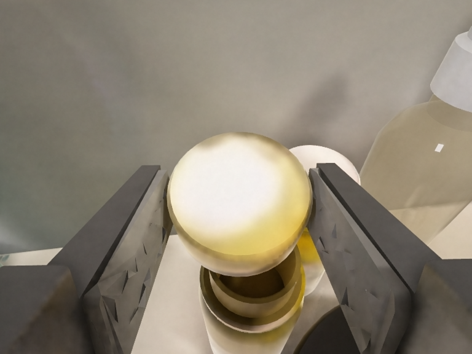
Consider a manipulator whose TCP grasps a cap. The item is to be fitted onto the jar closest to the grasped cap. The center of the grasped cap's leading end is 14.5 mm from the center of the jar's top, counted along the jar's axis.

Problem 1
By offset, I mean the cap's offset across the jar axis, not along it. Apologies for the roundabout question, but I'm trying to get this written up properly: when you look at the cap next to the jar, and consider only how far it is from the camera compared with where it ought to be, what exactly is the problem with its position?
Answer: It's too far from the camera
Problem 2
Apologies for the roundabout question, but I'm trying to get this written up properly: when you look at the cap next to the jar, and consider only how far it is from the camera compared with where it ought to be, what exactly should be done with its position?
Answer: Move it closer to the camera
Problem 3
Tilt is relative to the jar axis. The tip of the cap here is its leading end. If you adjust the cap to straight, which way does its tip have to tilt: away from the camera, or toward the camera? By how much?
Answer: Toward the camera, 13 degrees
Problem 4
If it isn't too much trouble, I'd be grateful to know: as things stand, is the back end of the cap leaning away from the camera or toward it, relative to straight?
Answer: Toward
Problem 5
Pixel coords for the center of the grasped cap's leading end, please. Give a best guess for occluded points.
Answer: (238, 212)
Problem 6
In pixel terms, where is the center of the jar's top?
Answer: (254, 255)
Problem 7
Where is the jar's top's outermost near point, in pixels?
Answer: (252, 304)
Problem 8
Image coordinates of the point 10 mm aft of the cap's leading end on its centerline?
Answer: (239, 195)
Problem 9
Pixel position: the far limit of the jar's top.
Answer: (255, 217)
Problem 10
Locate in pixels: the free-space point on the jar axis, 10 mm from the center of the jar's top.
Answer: (256, 236)
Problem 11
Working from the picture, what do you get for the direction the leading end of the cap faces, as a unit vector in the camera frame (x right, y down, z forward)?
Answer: [-0.01, 0.51, 0.86]
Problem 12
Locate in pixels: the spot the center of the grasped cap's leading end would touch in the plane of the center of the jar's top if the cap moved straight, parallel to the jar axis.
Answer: (238, 242)
